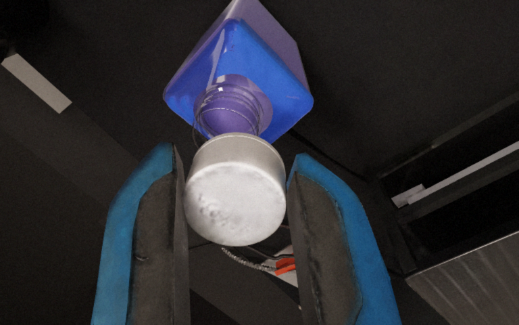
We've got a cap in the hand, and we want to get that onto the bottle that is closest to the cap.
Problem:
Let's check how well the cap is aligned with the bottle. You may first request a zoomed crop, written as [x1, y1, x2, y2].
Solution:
[170, 90, 340, 260]
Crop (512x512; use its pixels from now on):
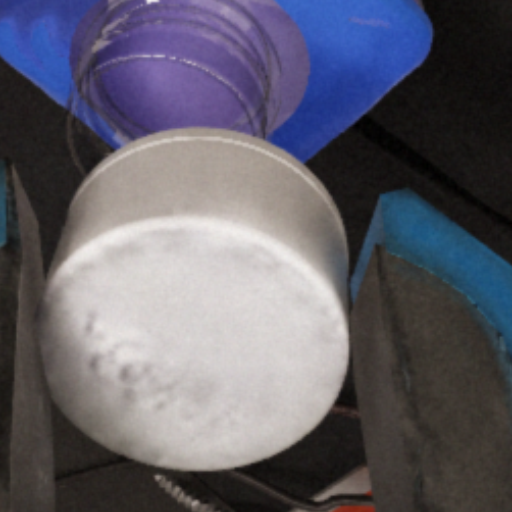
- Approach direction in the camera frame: [0.02, -0.58, 0.82]
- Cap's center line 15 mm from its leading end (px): (195, 318)
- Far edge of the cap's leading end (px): (183, 366)
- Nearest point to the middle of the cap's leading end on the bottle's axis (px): (139, 247)
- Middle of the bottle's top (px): (162, 143)
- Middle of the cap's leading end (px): (205, 256)

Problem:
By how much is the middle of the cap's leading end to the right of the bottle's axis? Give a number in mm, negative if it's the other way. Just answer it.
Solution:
9.4

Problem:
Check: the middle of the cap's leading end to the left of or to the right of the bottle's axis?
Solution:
Right
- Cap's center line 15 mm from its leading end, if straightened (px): (196, 326)
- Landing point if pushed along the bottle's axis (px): (218, 151)
